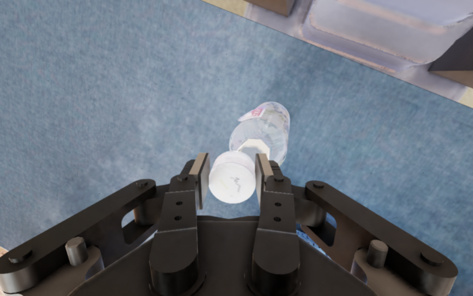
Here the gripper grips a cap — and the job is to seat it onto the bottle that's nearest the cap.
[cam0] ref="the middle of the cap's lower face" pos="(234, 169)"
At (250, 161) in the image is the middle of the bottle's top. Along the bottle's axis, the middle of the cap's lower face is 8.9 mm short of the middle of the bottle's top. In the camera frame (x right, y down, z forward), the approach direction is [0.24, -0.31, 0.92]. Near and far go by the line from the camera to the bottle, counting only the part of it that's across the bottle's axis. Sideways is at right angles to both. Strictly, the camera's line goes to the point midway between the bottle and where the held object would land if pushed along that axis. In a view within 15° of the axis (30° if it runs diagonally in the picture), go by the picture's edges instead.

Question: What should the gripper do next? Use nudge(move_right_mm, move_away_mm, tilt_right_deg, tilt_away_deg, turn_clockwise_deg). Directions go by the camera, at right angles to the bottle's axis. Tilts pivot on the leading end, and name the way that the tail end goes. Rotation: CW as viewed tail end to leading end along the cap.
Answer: nudge(7.6, -9.1, -10, 1, 0)

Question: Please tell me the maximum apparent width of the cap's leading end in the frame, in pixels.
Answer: 43 px

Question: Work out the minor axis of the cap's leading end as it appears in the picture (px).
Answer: 38 px

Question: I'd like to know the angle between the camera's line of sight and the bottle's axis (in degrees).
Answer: 24°

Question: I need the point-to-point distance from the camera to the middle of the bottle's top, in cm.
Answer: 17.8 cm

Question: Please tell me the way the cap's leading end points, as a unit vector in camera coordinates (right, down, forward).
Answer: [0.08, -0.37, 0.92]

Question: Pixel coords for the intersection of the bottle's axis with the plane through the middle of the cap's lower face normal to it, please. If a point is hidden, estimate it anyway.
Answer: (248, 165)

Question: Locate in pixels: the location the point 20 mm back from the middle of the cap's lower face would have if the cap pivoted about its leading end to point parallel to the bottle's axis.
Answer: (227, 181)

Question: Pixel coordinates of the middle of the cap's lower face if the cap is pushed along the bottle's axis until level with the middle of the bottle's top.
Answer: (237, 165)
